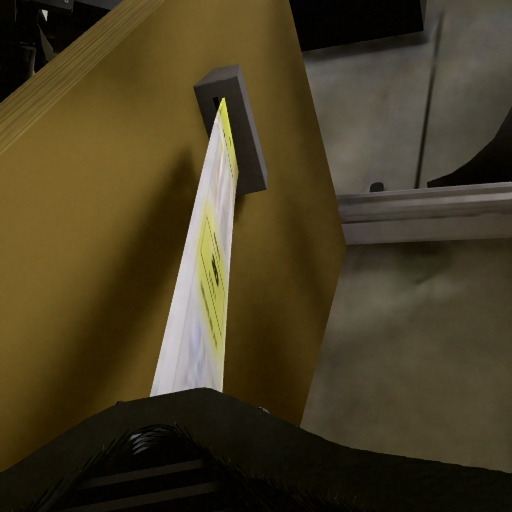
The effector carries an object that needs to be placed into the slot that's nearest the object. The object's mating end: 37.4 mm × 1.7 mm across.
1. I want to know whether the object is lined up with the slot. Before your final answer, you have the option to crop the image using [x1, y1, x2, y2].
[100, 10, 370, 280]
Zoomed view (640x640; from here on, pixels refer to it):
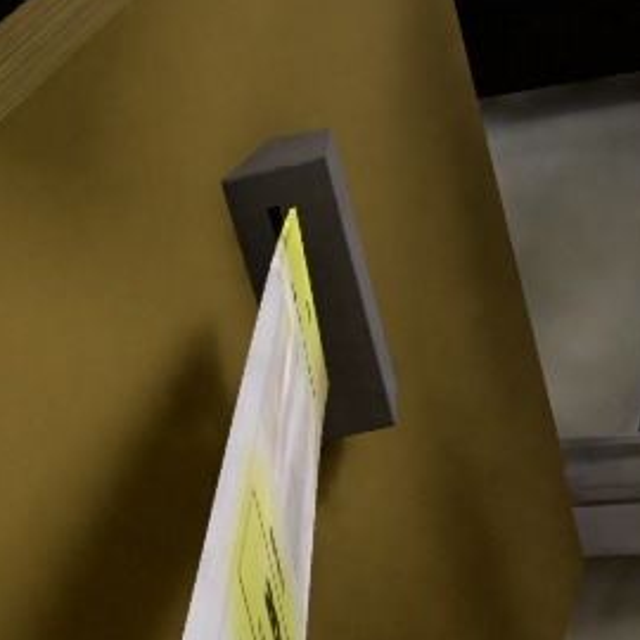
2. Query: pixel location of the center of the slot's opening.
(296, 290)
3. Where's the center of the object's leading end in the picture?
(309, 299)
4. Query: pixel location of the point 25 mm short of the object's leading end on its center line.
(305, 332)
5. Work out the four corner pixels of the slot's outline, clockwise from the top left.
(266, 208), (279, 205), (325, 367), (313, 370)
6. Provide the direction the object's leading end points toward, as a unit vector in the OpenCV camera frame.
[-0.01, -0.43, 0.90]
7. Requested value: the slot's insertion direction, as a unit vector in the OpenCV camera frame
[0.02, -0.53, 0.85]
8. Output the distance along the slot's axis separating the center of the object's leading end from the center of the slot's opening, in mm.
21.1
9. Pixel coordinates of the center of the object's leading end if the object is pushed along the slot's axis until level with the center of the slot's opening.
(315, 264)
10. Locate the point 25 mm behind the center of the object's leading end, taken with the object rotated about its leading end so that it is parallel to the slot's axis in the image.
(301, 346)
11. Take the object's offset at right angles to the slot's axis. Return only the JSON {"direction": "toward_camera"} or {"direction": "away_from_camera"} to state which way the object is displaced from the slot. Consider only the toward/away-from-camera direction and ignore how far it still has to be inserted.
{"direction": "toward_camera"}
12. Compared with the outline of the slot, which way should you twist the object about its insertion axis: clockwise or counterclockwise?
Twist it counterclockwise.
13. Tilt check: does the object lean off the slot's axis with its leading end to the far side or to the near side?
Far side
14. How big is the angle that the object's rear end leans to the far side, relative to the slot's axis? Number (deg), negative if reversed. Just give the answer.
-6.7
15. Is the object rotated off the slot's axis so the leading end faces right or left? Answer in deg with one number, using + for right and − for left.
-0.6
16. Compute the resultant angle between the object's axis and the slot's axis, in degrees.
6.7
